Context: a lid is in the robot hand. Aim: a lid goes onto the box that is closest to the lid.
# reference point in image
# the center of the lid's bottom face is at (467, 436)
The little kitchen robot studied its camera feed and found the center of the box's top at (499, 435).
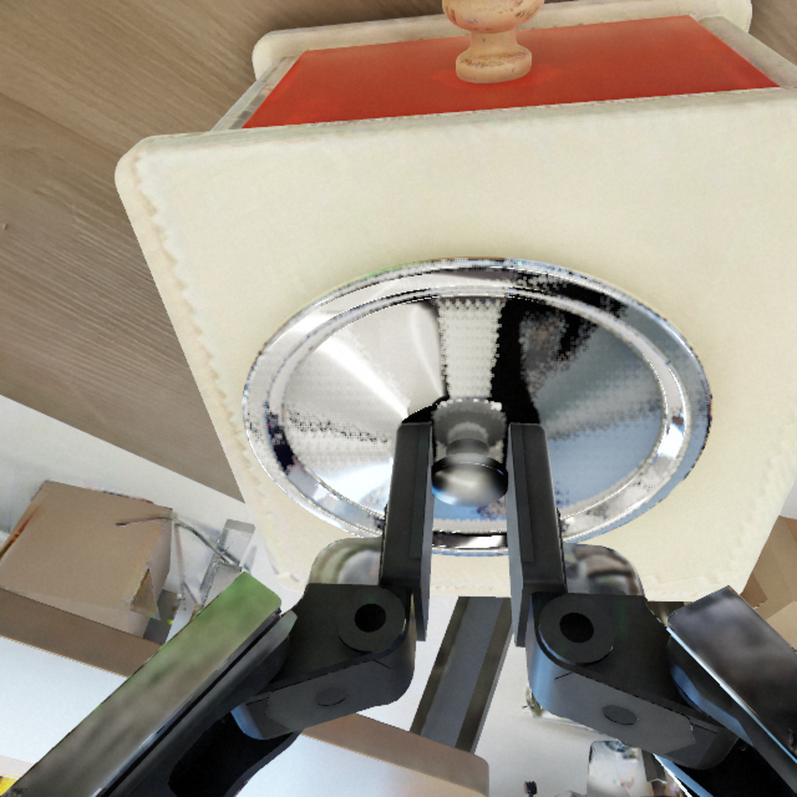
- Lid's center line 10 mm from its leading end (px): (467, 473)
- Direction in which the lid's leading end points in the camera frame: [0.07, -0.75, 0.66]
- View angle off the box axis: 45°
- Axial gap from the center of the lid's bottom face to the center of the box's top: 12.9 mm
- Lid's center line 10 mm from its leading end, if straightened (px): (467, 469)
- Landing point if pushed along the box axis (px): (468, 398)
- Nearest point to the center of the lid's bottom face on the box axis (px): (500, 474)
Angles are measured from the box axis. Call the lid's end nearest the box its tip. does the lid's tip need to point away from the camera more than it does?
yes
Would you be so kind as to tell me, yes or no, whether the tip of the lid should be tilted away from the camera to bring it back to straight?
Yes
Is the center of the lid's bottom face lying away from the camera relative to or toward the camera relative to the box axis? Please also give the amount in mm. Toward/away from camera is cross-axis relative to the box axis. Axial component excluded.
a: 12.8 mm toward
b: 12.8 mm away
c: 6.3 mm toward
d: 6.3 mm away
a
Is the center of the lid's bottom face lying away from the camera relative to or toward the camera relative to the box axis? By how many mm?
12.8 mm toward
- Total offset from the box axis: 14.7 mm
